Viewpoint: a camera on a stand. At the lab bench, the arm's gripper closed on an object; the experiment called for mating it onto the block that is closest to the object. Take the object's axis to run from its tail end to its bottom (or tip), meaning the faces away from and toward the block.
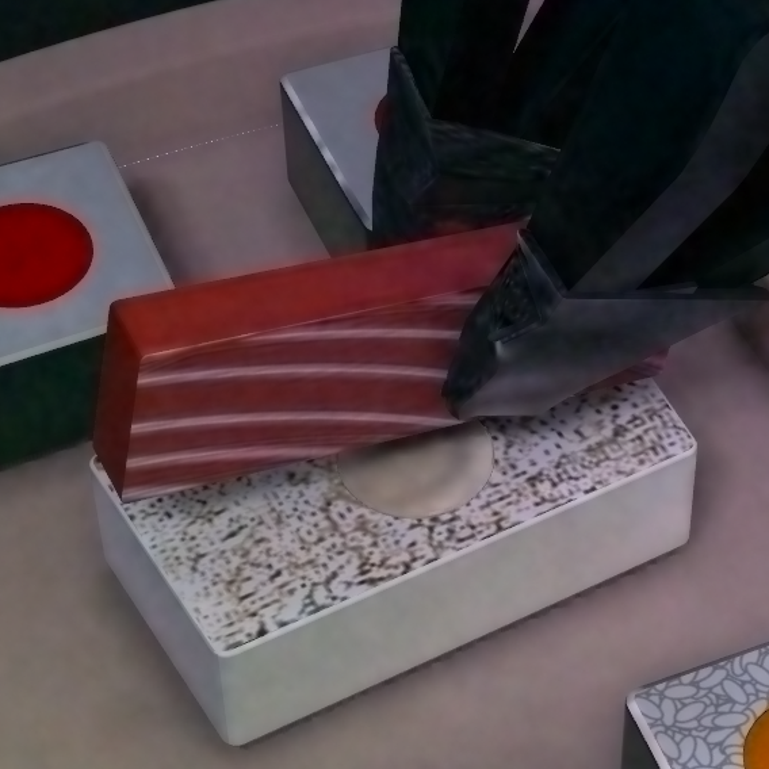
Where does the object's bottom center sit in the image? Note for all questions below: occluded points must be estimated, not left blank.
(390, 412)

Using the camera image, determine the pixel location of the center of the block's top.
(402, 451)

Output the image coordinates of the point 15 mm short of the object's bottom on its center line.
(408, 326)

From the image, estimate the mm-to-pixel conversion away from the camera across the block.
5.9

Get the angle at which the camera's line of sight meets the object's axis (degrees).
46°

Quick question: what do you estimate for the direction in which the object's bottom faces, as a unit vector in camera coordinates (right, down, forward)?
[-0.22, 0.73, 0.65]

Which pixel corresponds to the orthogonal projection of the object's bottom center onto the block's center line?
(400, 399)

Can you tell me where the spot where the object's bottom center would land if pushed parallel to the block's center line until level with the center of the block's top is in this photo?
(392, 464)

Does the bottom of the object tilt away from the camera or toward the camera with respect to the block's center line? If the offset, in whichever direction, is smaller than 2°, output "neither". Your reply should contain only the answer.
toward

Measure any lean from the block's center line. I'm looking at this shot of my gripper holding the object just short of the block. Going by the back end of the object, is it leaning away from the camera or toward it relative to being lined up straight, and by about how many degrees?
Away from the camera, 4°

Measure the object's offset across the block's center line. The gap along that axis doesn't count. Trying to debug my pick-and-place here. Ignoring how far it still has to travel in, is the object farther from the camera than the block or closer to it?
Closer

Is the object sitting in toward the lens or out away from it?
in

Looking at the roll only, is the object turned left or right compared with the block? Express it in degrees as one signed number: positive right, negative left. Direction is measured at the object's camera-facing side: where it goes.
-1

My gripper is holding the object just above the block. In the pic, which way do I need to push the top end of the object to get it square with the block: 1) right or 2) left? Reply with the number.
2

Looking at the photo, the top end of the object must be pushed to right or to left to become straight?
left

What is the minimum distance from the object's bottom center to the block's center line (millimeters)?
2 mm
